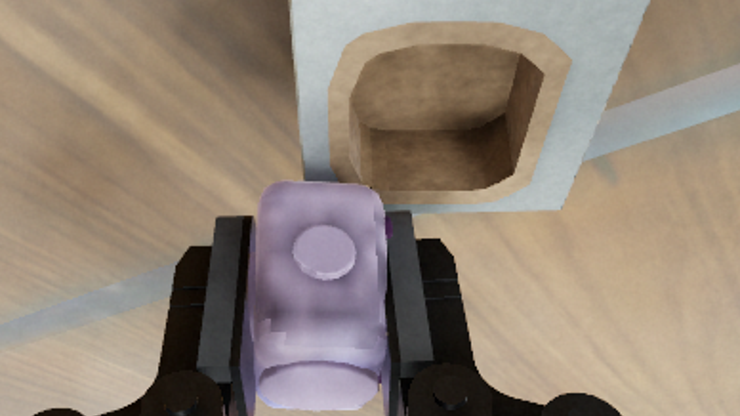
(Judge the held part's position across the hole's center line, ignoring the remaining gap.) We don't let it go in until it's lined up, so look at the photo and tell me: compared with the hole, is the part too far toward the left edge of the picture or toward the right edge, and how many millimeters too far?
Toward the left edge, 22.6 mm
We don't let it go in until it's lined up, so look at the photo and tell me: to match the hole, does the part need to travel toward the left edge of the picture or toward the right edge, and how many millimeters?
Toward the right edge, 22.6 mm
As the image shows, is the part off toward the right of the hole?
No
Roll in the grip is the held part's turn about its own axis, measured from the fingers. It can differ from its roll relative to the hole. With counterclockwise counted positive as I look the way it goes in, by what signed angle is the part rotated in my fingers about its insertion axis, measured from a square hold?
-6°
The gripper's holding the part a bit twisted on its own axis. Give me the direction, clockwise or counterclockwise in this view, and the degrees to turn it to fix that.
Counterclockwise, 6°
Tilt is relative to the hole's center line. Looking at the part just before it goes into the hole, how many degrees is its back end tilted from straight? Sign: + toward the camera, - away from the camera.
+2°
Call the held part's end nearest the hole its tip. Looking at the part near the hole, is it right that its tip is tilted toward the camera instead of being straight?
No
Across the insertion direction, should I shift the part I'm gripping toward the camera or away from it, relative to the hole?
I should shift it toward the camera.
